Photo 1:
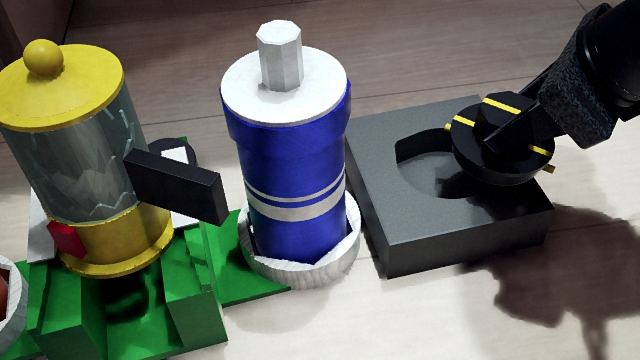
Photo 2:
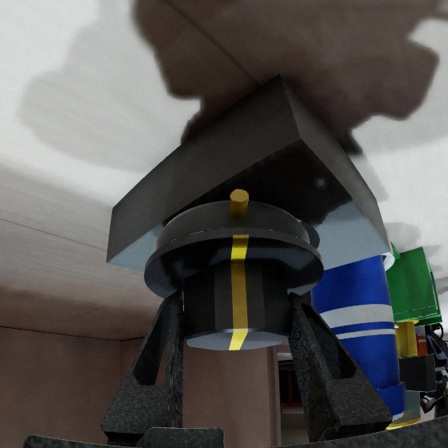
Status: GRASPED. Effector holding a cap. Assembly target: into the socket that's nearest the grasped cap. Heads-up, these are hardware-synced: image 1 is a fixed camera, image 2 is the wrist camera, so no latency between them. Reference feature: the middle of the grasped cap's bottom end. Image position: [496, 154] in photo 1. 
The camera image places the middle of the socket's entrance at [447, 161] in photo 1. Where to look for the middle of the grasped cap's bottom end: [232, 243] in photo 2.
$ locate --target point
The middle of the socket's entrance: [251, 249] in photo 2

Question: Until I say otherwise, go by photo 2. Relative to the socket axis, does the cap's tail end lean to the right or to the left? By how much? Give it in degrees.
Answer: 1° left

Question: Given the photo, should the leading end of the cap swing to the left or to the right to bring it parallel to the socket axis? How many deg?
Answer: 1° left

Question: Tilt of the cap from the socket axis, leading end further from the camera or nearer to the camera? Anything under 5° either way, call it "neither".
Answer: neither

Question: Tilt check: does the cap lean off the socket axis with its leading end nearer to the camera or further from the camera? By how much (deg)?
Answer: 4° further

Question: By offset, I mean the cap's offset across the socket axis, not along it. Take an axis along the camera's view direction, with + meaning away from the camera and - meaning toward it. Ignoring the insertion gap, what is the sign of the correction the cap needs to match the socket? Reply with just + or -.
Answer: +

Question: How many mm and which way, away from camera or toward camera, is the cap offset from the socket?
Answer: 35.1 mm toward the camera.

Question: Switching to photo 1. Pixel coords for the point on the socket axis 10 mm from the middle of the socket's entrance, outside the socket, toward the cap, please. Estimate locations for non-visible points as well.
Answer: [448, 152]

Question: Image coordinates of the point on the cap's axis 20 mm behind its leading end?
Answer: [502, 135]

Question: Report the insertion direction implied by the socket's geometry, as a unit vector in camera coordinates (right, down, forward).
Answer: [0.05, 0.69, 0.72]

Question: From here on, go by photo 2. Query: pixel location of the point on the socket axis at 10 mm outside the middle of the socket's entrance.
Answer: [253, 265]

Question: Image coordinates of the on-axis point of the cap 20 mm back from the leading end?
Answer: [234, 283]

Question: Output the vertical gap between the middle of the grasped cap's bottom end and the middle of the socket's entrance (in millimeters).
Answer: 12.0

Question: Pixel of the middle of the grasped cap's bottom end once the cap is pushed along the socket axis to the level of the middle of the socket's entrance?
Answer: [231, 221]

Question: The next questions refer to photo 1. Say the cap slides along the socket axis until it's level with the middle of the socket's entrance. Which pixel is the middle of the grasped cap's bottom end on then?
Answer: [493, 165]
